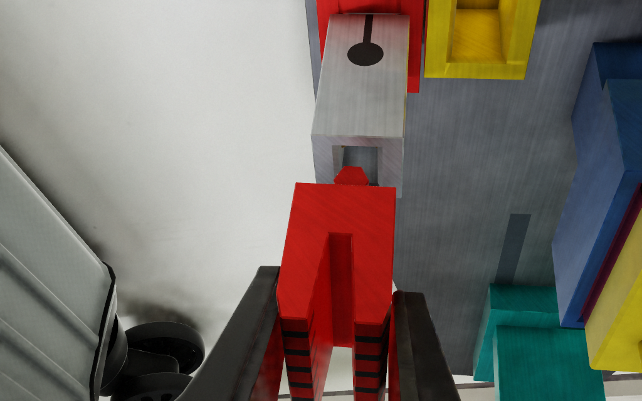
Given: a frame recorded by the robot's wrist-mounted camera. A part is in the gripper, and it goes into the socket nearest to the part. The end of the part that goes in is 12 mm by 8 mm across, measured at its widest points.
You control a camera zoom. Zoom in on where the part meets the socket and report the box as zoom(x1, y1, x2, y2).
zoom(220, 90, 480, 350)
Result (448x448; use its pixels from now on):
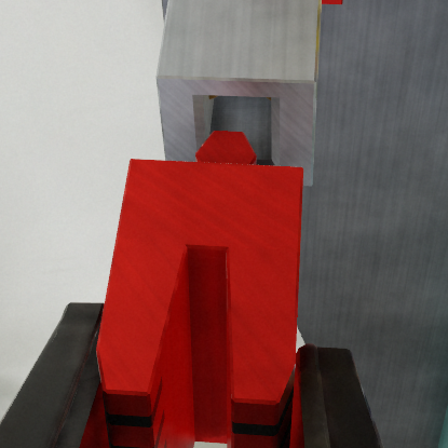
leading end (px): (228, 160)
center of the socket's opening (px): (237, 134)
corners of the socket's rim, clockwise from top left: (196, 97), (275, 100), (275, 169), (201, 166)
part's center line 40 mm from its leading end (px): (203, 409)
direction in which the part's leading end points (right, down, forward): [0.10, -0.73, 0.67]
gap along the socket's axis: 2.8 mm
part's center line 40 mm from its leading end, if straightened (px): (201, 423)
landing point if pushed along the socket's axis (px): (230, 145)

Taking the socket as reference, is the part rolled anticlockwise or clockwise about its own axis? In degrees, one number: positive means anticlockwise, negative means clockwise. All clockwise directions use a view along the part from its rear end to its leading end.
-1.2

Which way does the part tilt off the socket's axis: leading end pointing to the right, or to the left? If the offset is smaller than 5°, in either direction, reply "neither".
neither

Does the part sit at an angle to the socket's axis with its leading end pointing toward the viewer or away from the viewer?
away

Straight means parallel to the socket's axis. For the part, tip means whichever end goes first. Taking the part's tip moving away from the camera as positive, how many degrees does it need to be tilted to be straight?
-4.8°

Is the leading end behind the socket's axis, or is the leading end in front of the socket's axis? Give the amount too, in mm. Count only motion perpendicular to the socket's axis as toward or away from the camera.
behind, 2.4 mm

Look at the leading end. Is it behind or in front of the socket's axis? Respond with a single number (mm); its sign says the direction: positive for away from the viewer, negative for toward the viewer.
+2.4

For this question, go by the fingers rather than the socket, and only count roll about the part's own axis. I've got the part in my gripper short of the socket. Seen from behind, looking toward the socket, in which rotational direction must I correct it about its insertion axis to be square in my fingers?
Clockwise

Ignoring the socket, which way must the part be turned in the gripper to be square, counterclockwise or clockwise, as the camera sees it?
It must be turned clockwise in the gripper.

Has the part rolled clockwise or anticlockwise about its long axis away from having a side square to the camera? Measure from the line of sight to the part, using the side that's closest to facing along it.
anticlockwise
